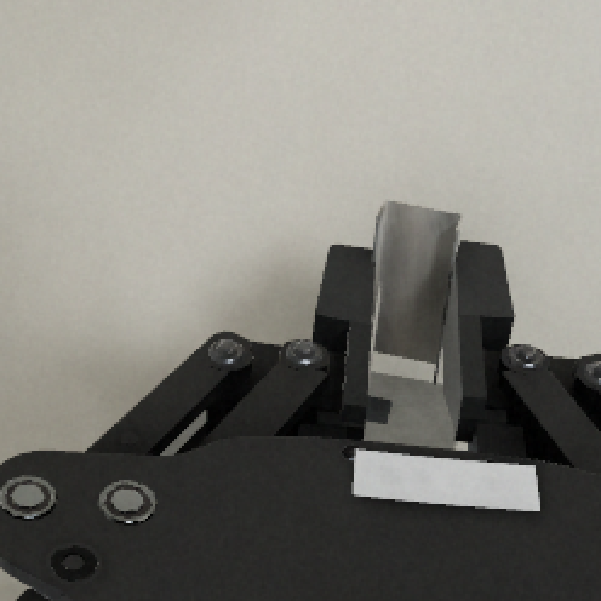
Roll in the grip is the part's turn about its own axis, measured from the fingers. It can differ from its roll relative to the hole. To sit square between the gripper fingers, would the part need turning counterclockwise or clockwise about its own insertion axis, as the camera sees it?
Counterclockwise

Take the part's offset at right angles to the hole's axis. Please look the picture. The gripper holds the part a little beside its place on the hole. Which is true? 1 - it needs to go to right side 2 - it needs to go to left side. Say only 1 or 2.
2

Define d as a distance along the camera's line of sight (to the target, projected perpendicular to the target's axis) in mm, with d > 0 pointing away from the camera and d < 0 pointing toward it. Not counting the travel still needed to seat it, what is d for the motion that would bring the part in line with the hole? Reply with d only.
1
